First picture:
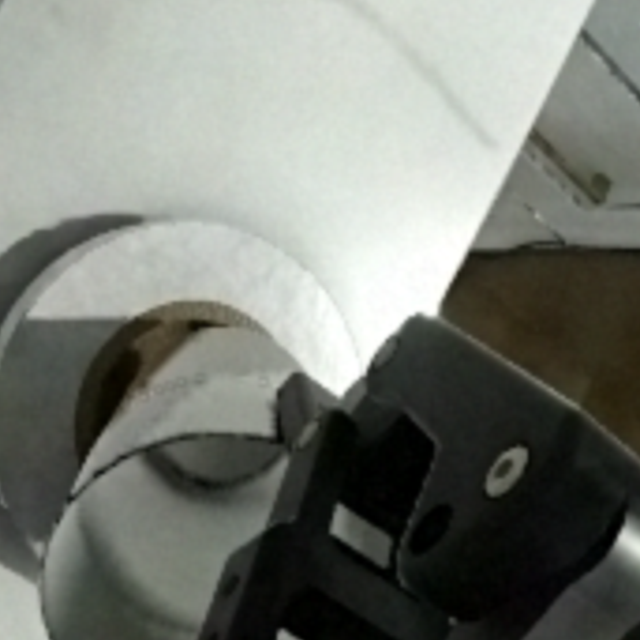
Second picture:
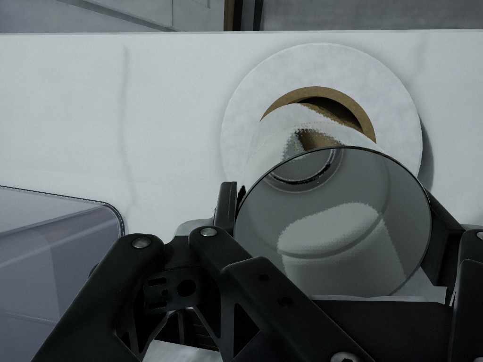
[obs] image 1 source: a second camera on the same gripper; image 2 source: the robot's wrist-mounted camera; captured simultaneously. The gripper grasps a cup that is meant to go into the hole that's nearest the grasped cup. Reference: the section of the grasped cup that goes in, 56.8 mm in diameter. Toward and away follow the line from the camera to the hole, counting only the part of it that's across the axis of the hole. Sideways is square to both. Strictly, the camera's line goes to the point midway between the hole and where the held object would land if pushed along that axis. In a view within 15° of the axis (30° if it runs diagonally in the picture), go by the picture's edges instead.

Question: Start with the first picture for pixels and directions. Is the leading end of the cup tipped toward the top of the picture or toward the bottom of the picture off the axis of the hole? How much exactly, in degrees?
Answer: 20° up
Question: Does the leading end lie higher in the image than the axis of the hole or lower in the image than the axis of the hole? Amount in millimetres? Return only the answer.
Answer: 5.8 mm higher
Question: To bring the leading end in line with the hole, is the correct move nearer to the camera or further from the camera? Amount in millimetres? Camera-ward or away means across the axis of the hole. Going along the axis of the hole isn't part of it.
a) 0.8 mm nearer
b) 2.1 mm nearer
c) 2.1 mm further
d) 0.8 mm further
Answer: b
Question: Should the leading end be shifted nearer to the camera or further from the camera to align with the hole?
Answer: nearer
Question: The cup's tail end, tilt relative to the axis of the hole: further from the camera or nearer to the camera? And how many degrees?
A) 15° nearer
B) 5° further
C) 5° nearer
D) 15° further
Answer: A
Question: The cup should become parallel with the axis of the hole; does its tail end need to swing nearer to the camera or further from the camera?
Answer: further
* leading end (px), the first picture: [222, 414]
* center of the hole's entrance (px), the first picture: [192, 423]
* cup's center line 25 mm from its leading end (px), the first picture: [222, 450]
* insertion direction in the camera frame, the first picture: [-0.40, -0.05, 0.92]
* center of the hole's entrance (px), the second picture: [311, 148]
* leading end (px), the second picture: [296, 147]
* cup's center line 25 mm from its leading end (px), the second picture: [302, 163]
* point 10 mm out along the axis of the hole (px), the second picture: [307, 150]
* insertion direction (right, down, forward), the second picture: [0.38, -0.18, 0.91]
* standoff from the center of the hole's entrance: 12.7 mm
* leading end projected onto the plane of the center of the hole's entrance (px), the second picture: [301, 145]
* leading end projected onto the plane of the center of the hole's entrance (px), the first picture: [205, 408]
